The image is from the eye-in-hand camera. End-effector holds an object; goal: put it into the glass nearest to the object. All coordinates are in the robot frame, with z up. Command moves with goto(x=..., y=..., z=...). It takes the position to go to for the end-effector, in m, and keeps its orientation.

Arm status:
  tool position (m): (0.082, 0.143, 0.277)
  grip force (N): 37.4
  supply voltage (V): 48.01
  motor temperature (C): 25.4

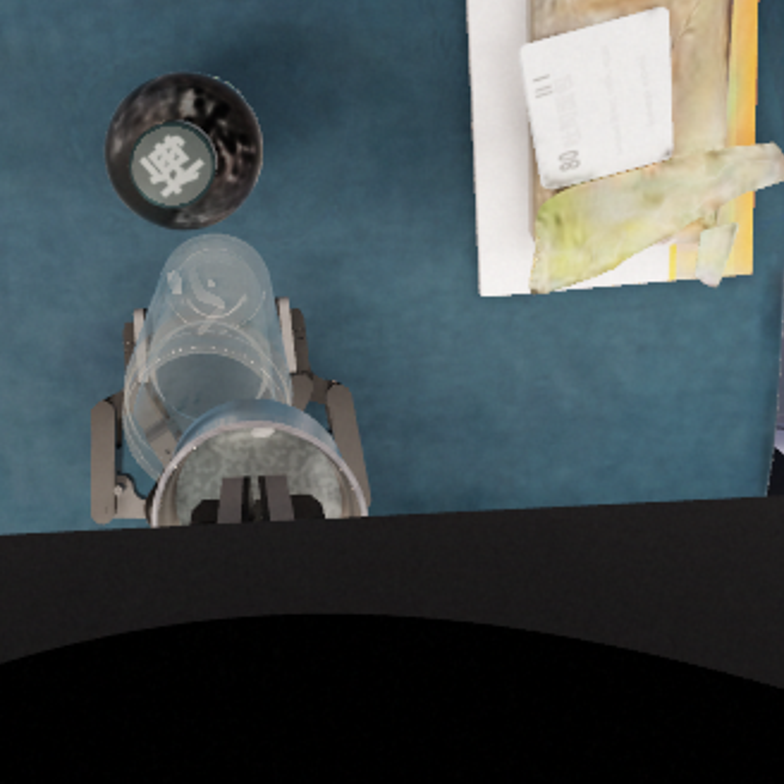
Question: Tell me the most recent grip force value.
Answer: 37.4 N
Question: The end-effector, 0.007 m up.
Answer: goto(x=0.082, y=0.143, z=0.284)
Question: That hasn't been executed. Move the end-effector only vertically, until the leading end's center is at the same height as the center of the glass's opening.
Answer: goto(x=0.082, y=0.143, z=0.206)
